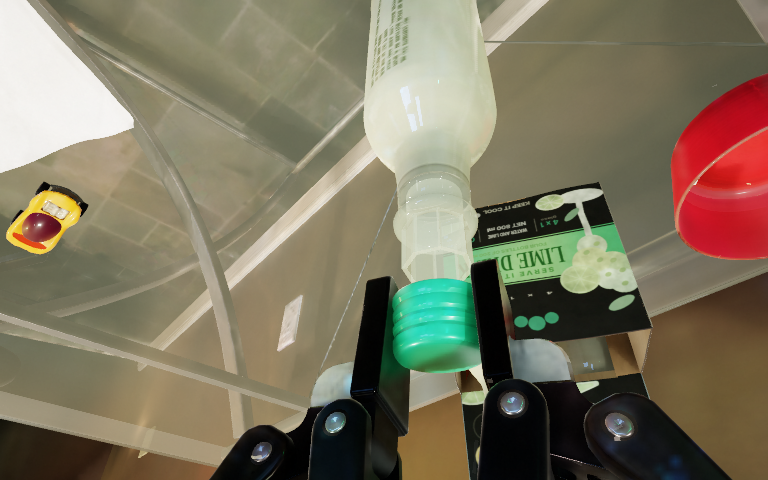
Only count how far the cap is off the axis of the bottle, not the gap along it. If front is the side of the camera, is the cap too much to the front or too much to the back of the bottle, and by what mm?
Too much to the back, 4 mm.
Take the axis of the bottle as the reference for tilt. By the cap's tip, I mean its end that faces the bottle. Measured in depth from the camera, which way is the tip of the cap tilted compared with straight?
Toward the camera
